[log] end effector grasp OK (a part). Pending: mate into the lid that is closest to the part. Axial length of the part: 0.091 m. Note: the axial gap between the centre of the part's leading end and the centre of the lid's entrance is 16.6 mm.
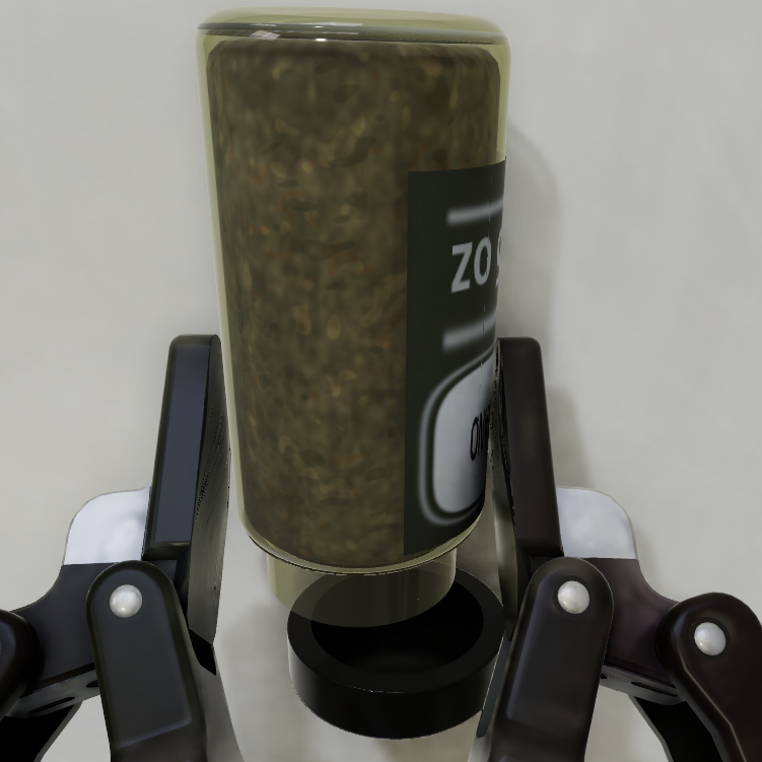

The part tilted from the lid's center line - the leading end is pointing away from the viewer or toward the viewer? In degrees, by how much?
away, 1°

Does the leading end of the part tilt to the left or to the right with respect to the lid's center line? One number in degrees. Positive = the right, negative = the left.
0

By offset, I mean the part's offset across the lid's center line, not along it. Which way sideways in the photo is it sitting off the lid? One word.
left

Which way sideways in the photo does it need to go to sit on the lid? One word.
right

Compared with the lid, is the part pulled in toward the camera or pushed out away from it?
Pulled in

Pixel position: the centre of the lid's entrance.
(397, 616)

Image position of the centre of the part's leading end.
(362, 567)

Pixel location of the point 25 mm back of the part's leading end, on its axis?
(360, 447)

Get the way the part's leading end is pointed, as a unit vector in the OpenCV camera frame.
[-0.03, 0.90, 0.43]

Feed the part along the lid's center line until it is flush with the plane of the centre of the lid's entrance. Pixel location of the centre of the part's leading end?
(363, 639)
